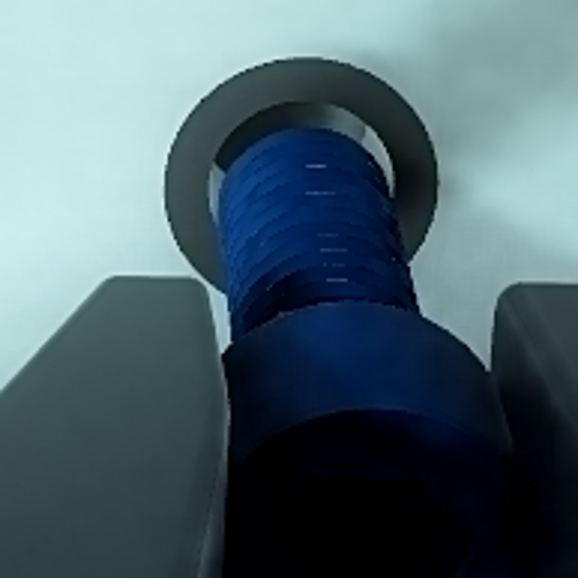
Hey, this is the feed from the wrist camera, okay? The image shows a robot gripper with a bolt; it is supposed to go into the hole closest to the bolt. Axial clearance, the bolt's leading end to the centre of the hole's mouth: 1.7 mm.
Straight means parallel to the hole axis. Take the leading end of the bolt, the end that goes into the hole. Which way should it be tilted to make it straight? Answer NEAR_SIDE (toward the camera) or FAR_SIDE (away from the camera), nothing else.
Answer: FAR_SIDE
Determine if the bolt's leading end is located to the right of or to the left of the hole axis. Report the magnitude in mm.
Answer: 0 mm
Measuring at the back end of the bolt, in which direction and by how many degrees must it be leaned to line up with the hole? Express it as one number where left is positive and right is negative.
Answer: -2°
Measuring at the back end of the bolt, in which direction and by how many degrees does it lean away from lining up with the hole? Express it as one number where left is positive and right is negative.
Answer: +2°
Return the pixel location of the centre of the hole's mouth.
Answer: (301,188)
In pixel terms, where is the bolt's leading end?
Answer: (302,198)
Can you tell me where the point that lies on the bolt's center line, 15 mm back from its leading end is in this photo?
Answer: (332,366)
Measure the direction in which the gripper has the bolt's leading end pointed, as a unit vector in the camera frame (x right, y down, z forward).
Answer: [0.00, -0.33, 0.94]
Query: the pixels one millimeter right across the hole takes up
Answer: 21.0
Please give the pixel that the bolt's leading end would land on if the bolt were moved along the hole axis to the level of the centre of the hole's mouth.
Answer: (298,184)
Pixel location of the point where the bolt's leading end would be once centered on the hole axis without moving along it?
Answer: (304,202)
